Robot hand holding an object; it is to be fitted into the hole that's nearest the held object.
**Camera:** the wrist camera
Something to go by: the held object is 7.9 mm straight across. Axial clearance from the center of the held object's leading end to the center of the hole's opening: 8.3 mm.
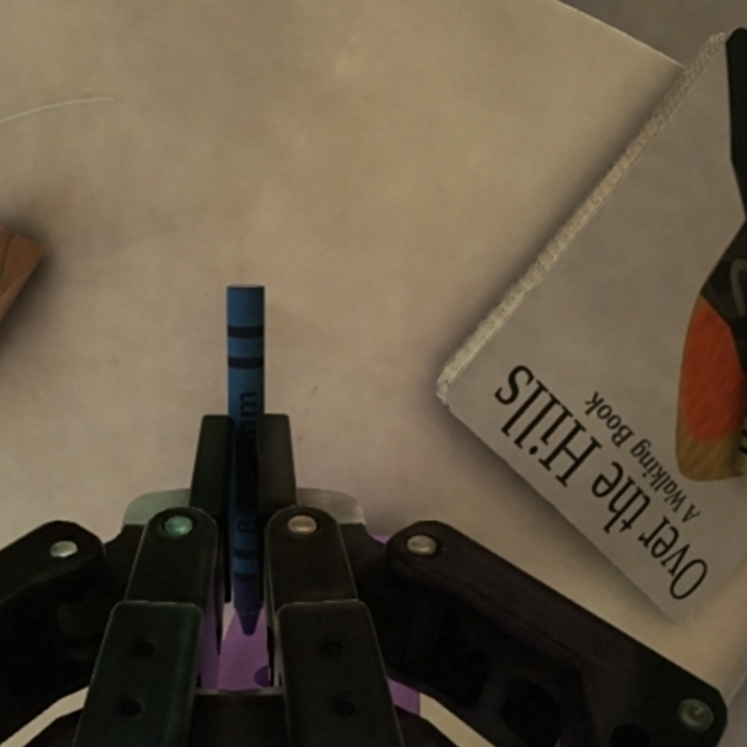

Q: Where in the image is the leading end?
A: x=248, y=634
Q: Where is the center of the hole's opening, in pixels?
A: x=271, y=675
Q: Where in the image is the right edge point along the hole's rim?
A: x=290, y=673
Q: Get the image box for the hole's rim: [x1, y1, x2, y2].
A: [253, 664, 290, 687]
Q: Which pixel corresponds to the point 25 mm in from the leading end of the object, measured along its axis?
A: x=247, y=549
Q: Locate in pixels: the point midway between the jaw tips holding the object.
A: x=247, y=451
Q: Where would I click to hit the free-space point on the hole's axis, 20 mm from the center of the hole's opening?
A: x=264, y=612
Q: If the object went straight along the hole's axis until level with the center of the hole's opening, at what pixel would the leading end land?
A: x=252, y=658
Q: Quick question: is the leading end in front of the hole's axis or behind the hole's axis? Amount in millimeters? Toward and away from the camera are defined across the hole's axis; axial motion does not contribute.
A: 8 mm behind
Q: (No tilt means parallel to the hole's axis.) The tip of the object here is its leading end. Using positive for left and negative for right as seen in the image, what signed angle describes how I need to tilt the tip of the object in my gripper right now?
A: -5°
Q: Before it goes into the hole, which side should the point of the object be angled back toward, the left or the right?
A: It should be angled back toward the right.
